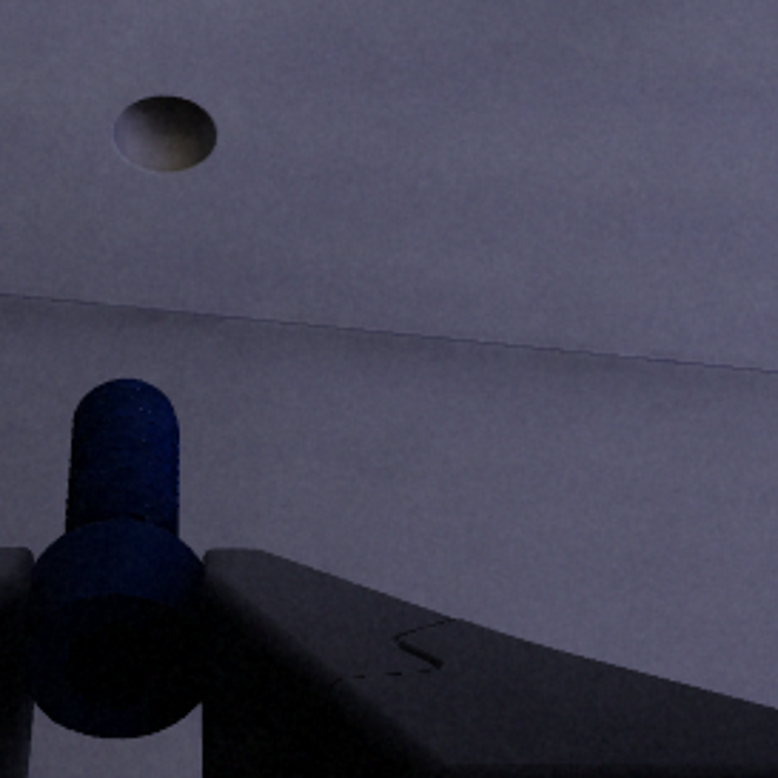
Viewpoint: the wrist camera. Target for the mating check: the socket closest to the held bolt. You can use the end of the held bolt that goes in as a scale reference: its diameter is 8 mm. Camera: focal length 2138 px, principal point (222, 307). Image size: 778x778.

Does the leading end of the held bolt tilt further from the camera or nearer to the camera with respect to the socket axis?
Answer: further
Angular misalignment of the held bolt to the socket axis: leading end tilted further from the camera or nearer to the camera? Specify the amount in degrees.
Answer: 15.5° further
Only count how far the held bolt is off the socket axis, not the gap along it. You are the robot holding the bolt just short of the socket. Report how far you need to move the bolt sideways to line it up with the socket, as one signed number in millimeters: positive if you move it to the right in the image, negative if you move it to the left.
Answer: +2 mm
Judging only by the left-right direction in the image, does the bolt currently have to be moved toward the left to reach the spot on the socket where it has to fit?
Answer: No
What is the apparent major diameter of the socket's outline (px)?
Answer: 101
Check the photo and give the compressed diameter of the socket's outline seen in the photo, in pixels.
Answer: 75
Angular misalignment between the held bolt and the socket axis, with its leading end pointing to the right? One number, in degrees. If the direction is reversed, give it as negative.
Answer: -0.1
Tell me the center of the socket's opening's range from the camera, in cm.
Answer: 19.1 cm
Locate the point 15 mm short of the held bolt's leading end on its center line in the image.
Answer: (121, 542)
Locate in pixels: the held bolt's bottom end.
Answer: (126, 422)
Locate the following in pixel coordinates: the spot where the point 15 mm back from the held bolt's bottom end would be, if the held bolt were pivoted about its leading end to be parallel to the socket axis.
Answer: (119, 582)
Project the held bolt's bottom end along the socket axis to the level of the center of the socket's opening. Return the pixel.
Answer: (139, 111)
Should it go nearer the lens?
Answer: No
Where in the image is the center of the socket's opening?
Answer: (164, 135)
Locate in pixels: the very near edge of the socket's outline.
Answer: (166, 97)
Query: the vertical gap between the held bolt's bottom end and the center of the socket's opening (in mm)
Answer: 36
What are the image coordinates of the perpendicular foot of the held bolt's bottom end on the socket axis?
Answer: (155, 447)
